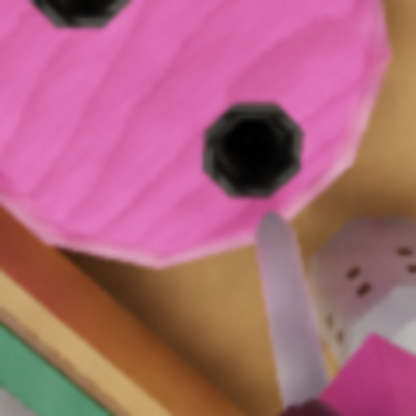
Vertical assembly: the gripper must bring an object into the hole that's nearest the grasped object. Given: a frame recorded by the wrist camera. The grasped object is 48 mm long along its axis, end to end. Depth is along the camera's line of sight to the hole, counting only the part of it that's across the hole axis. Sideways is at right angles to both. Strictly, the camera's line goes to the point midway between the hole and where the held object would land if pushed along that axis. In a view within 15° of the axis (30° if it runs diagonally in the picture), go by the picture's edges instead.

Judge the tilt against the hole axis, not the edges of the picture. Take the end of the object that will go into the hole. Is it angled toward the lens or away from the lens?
Toward the lens

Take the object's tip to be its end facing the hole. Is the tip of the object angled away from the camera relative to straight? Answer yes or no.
no

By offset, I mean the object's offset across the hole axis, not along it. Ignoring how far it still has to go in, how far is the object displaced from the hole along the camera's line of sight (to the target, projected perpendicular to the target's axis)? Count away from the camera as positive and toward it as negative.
+7.1 mm

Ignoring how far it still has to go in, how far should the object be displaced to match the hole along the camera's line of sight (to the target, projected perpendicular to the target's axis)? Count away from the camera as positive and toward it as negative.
-7.1 mm

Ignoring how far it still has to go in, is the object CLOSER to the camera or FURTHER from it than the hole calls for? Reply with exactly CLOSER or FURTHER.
FURTHER

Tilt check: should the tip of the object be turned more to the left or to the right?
left

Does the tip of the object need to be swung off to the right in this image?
No.

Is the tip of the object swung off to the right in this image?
Yes.
